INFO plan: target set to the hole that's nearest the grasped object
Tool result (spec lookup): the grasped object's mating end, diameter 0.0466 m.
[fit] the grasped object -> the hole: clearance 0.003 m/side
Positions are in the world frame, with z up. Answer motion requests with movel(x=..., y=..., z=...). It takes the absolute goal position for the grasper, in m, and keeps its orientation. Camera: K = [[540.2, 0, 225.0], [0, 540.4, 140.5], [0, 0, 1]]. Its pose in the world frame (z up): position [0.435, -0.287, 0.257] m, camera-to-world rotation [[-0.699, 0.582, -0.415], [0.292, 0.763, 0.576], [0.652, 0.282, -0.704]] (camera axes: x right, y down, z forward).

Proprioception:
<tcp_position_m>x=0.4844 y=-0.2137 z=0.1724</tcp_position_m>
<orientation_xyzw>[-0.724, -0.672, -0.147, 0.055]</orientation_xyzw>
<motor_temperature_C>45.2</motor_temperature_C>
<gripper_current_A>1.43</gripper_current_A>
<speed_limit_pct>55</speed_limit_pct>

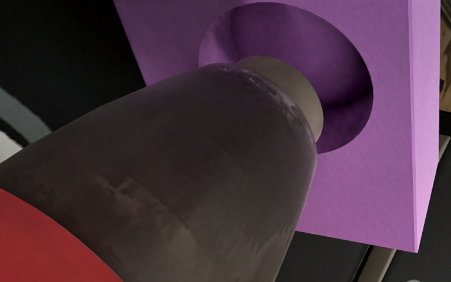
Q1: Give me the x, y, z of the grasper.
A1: x=0.4844 y=-0.2137 z=0.1724
